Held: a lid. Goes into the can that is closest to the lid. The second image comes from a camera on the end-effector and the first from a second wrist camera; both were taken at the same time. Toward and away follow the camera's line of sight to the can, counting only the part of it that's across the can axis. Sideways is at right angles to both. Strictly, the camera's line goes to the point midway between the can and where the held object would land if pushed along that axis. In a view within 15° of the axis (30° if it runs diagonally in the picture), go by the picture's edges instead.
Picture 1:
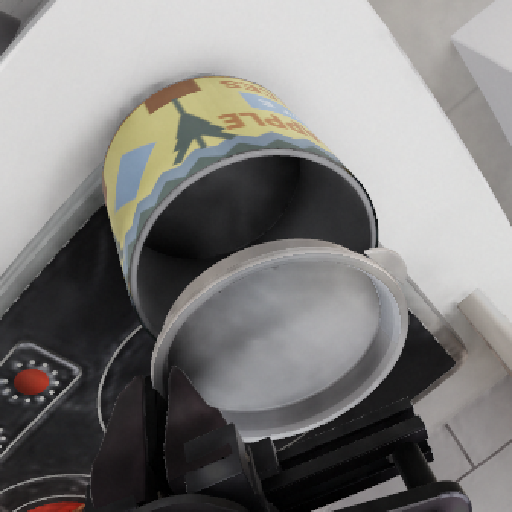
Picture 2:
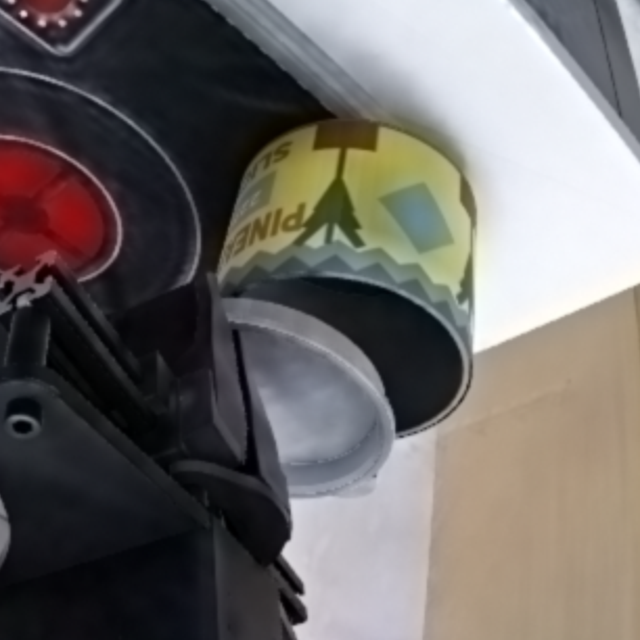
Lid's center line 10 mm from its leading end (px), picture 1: (286, 361)
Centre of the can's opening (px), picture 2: (334, 366)
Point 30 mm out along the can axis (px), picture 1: (304, 350)
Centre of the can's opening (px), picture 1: (259, 268)
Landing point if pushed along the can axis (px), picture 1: (267, 318)
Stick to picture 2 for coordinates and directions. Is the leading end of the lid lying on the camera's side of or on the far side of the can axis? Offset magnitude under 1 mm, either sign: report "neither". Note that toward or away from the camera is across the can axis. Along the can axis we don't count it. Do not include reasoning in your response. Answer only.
Far side
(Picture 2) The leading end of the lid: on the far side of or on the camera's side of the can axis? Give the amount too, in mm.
5.1 mm to the far side
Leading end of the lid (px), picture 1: (274, 332)
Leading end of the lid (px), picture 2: (260, 386)
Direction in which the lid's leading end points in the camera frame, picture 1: [-0.23, -0.74, 0.63]
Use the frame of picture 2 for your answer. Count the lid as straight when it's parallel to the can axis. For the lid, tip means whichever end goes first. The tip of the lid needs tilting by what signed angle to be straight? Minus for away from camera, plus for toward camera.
+2°
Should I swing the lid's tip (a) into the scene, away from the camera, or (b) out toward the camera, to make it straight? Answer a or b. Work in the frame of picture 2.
b
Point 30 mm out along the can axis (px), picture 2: (315, 477)
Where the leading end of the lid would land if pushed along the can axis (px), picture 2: (264, 366)
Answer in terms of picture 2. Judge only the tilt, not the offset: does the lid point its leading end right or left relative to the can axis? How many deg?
3° right
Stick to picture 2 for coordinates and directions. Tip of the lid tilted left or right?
Right
